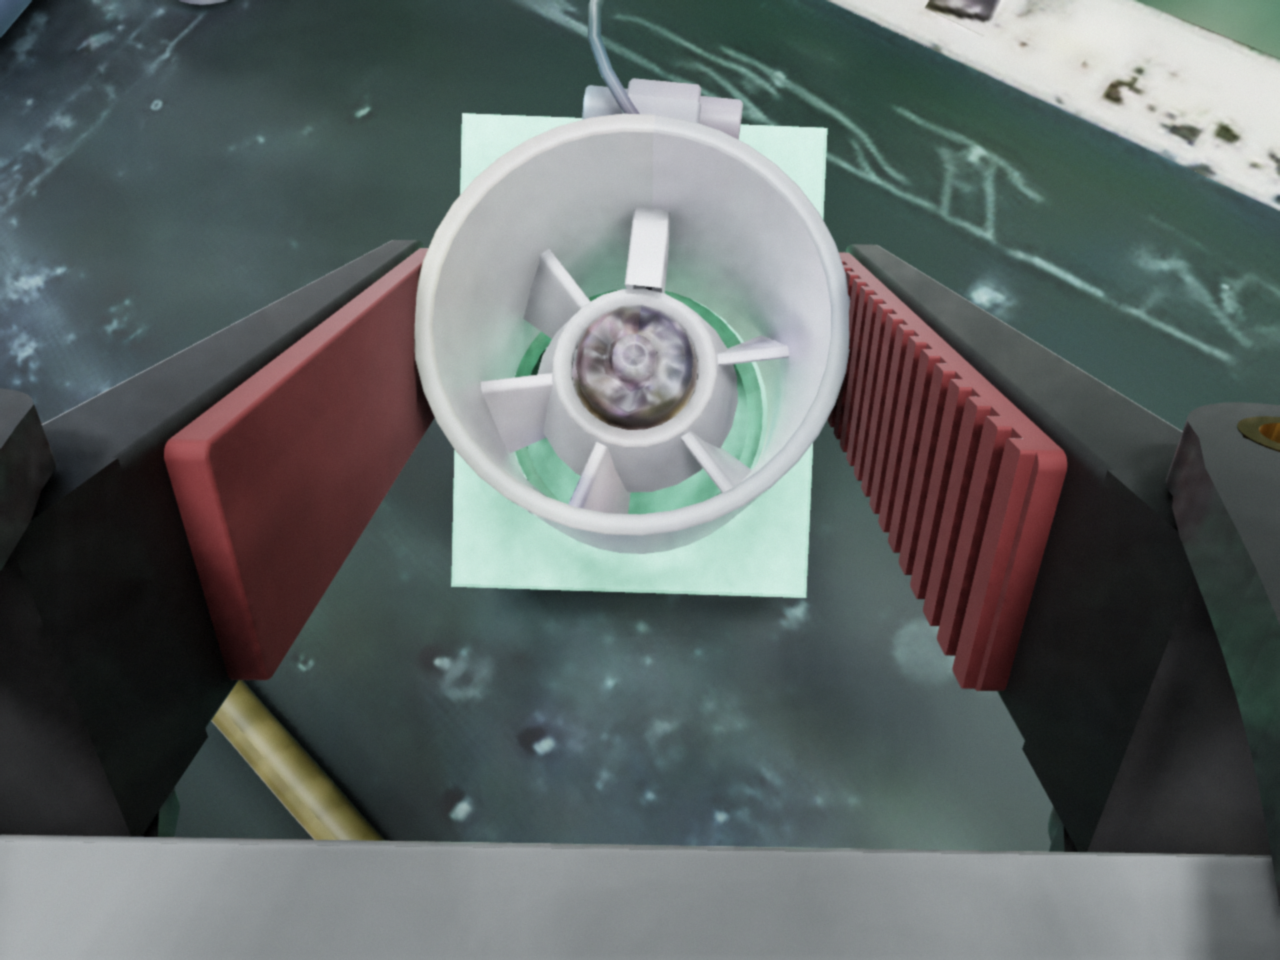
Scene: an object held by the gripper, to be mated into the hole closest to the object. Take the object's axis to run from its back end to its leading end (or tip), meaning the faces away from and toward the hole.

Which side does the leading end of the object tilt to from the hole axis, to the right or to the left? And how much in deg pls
Right, 1°
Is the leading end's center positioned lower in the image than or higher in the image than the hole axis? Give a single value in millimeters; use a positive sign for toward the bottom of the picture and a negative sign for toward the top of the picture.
0.2
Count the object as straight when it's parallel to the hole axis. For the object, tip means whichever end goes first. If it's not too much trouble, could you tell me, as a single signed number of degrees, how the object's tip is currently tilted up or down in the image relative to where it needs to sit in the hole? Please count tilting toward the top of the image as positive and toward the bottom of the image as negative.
-11°
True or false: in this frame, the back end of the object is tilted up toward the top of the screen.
True
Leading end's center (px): x=637, y=412
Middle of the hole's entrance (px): x=636, y=414
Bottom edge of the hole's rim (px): x=636, y=540
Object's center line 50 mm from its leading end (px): x=632, y=328
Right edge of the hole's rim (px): x=762, y=414
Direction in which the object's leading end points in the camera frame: [0.01, 0.14, 0.99]
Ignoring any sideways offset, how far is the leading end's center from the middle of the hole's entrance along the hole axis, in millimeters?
Can't tell exactly when looking along the axis: about 9 to 28 mm. A look from the side would help.
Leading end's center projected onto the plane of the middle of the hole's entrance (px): x=636, y=415
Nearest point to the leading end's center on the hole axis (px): x=637, y=411
